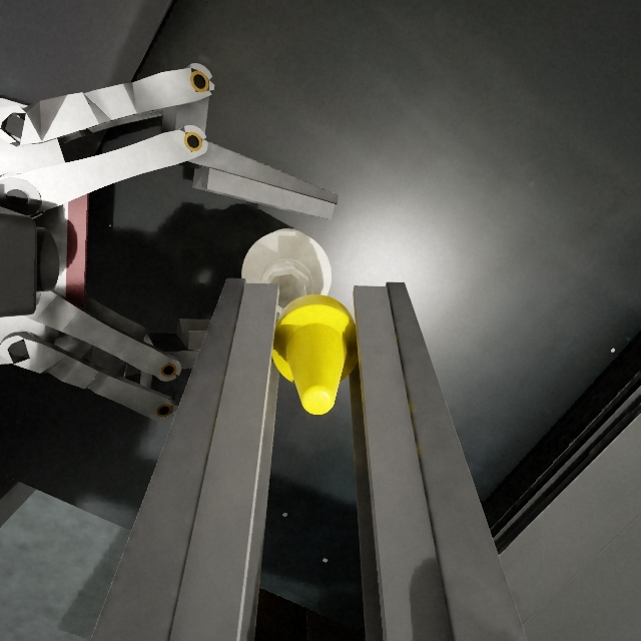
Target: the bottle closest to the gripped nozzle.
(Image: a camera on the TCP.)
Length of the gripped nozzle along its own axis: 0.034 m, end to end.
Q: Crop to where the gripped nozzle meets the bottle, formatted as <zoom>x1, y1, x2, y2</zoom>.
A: <zoom>230, 240, 440, 450</zoom>
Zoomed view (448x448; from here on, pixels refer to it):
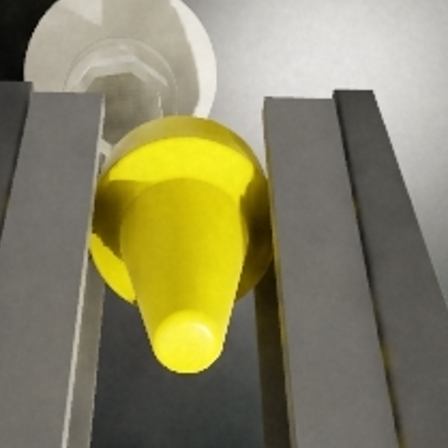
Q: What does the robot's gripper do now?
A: Swing the gripped nozzle's rear end 4 degrees right, pivoting on its leading end. Move the gripped nozzle 7.2 mm left and 6.0 mm up in the image. Then slide it straight on.
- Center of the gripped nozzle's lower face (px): (182, 196)
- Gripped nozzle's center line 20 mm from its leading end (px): (184, 267)
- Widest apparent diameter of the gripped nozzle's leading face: 170 px
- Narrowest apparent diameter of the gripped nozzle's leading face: 160 px
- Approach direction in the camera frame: [-0.09, -0.27, 0.96]
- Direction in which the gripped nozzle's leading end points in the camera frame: [-0.03, -0.29, 0.96]
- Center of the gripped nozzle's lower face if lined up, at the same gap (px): (118, 148)
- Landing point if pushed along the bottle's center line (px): (172, 156)
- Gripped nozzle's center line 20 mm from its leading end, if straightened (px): (198, 263)
